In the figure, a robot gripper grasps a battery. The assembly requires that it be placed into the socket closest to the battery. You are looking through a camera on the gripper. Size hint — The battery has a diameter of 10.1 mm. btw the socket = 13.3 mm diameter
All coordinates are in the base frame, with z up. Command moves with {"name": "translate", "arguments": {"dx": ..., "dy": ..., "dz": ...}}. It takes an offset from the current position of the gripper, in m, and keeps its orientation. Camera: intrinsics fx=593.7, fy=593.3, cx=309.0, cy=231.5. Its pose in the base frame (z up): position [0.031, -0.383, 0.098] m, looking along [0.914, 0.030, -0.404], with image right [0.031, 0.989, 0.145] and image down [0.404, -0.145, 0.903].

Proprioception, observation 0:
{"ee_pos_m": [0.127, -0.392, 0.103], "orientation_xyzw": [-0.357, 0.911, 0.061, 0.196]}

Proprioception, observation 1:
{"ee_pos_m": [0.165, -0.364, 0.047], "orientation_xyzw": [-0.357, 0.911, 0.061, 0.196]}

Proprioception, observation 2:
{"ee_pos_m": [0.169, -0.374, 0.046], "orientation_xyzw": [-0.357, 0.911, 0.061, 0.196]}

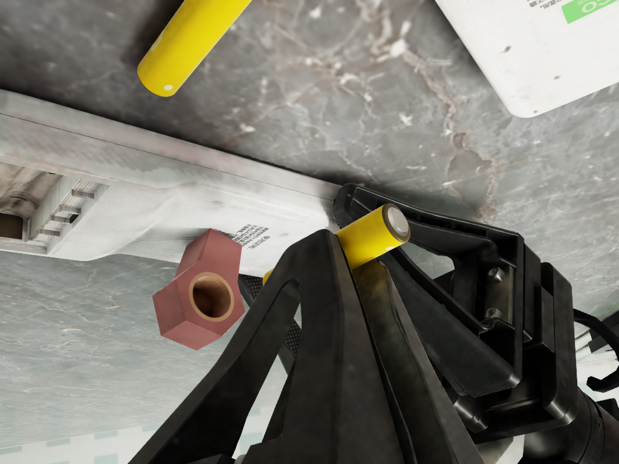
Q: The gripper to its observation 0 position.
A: {"name": "translate", "arguments": {"dx": -0.042, "dy": -0.018, "dz": 0.057}}
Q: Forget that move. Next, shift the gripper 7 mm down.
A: {"name": "translate", "arguments": {"dx": 0.000, "dy": 0.000, "dz": -0.007}}
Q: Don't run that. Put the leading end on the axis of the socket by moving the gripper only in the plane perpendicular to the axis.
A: {"name": "translate", "arguments": {"dx": -0.002, "dy": -0.003, "dz": -0.006}}
